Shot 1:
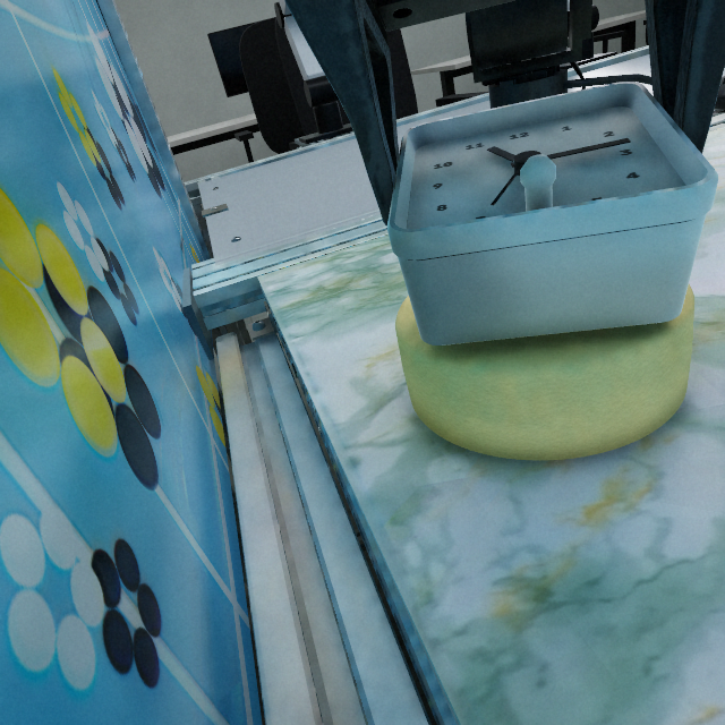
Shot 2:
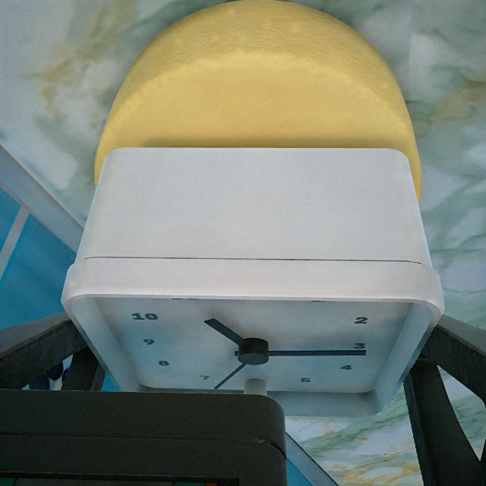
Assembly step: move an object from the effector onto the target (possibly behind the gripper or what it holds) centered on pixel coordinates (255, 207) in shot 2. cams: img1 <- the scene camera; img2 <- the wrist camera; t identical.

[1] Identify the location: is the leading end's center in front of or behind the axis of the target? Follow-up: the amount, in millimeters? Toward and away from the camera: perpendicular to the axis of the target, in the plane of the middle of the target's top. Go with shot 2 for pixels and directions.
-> behind, 0.8 mm
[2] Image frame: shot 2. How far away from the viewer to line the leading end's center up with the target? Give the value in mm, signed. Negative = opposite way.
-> -0.8
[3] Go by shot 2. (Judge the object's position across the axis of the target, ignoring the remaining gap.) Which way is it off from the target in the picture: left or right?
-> Right
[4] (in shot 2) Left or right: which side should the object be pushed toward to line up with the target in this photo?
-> left
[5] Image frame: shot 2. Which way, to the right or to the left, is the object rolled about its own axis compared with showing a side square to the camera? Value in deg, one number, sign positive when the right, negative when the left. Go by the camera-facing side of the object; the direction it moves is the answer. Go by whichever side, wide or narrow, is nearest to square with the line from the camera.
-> -2
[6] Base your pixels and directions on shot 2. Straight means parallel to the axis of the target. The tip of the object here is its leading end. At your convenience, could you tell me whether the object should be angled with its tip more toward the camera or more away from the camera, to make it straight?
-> Away
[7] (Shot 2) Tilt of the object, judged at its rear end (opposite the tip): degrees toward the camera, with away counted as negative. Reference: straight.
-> -12°
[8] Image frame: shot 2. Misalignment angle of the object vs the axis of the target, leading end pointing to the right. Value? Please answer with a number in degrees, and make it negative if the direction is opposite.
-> -1
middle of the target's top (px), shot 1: (531, 293)
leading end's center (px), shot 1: (531, 267)
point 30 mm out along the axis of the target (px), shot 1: (524, 212)
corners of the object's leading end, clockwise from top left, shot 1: (427, 229), (624, 198), (687, 323), (420, 350)
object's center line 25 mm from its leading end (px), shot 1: (529, 202)
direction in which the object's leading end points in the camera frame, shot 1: [0.24, 0.72, 0.65]
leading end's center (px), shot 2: (256, 232)
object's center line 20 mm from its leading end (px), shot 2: (255, 291)
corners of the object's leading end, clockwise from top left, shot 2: (99, 143), (413, 144), (367, 295), (152, 292)
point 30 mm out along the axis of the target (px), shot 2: (250, 279)
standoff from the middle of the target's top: 10.5 mm
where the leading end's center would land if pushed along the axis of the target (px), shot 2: (258, 209)
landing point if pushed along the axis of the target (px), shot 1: (533, 294)
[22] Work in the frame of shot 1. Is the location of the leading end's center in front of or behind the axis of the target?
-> in front
